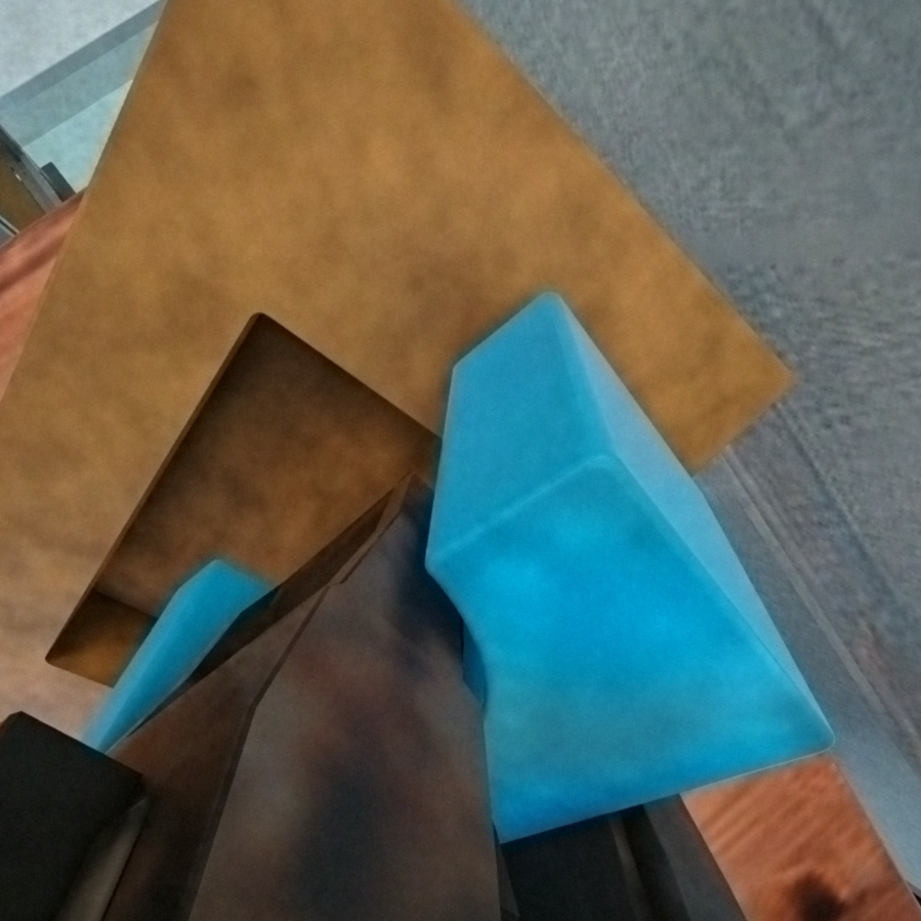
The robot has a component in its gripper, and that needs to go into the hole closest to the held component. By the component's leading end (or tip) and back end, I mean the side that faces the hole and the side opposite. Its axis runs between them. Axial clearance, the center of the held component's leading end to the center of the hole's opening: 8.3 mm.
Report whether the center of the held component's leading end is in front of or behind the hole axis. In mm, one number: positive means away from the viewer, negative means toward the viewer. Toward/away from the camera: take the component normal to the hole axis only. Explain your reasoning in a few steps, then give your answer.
Leading end at [409, 550], hole at [242, 568]
Gap along the axis ≈ 8.3 mm
Pushed straight in, it lands at [406, 515]
Its miss has a component of 72.8 px toward the viewer
Scale that way ≈ 6.01 px/mm
Offset = 72.8 / 6.01 = 12.1 mm
Answer: -12.1

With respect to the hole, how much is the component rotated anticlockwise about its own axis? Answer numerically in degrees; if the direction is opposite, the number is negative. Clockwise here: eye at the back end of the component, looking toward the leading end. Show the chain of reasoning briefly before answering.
Across its leading end, its midline runs from [321, 470] to [483, 617]
Matched to the hole, that would run from [308, 483] to [497, 608]
So it's rolled about 10° clockwise
Answer: -10

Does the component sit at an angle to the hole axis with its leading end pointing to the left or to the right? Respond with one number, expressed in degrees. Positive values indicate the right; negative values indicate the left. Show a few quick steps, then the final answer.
Leading end at [409, 550]
10 mm back along its center line: [398, 608]
If it were straight, that would be at [414, 602]
The difference has a component of 14.1 px to the left
At about 9.11 px/mm, that's 14.1 / 9.11 = 1.5 mm
Its back end leans asin(1.5 / 10) = 9° that way, so its leading end points to the right
Answer: 9

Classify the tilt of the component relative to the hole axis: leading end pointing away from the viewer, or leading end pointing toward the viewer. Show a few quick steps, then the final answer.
Leading end at [409, 550]
10 mm back along its center line: [398, 608]
If it were straight, that would be at [414, 602]
The difference has a component of 8.9 px away from the viewer
At about 7.28 px/mm, that's 8.9 / 7.28 = 1.2 mm
Its back end leans asin(1.2 / 10) = 7° that way, so its leading end points toward the viewer
Answer: Toward
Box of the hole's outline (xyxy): [42, 307, 472, 733]
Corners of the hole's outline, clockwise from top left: [256, 307], [472, 460], [233, 733], [42, 661]
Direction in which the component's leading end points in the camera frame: [0.09, -0.59, 0.80]
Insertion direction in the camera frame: [-0.09, -0.52, 0.85]
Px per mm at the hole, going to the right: 7.4
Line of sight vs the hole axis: 38°
